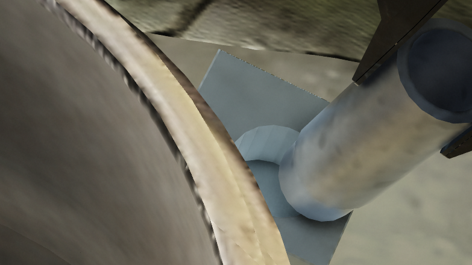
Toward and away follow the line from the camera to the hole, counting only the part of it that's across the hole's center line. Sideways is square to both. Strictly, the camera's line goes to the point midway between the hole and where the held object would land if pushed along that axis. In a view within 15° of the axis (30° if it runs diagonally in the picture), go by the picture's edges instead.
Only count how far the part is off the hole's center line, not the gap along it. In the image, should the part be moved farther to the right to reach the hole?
No

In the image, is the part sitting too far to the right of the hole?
Yes

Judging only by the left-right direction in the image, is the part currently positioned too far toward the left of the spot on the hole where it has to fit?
No

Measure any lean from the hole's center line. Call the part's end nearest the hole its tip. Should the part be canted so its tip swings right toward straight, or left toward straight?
Right
